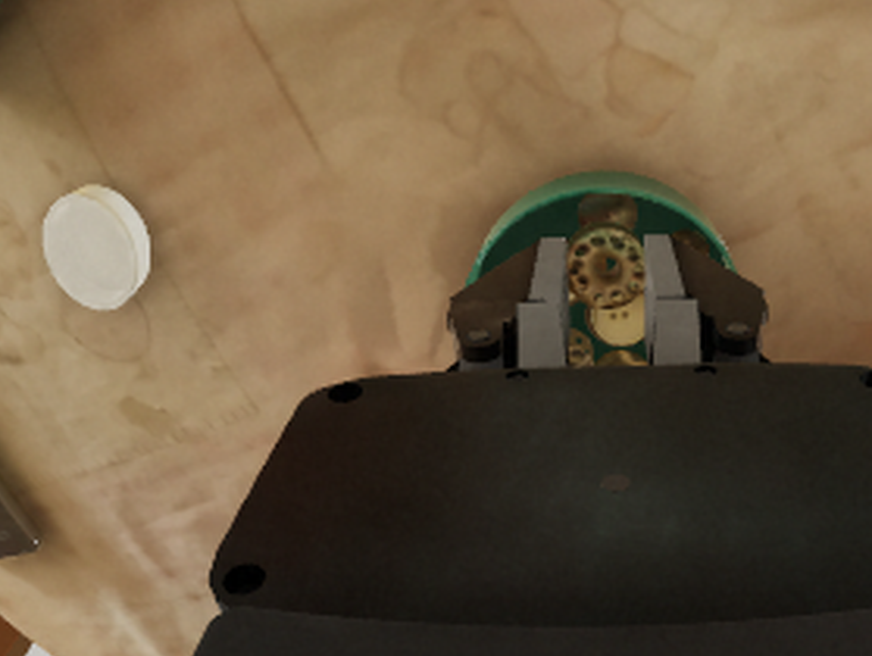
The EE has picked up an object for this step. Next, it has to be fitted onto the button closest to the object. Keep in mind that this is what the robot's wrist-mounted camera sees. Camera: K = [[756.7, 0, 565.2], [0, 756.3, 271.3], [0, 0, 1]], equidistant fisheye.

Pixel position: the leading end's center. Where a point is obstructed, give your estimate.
(604, 259)

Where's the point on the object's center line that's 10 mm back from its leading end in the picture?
(604, 269)

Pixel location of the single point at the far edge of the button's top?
(610, 243)

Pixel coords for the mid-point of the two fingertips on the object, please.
(606, 288)

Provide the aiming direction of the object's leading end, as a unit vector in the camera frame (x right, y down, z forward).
[0.04, -0.26, 0.96]

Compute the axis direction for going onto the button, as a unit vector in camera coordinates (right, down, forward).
[0.02, -0.41, 0.91]

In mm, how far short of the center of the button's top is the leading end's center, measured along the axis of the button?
Unclear at this size: about 23 to 46 mm. A closer look would help.

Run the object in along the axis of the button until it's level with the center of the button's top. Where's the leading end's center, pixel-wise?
(600, 214)
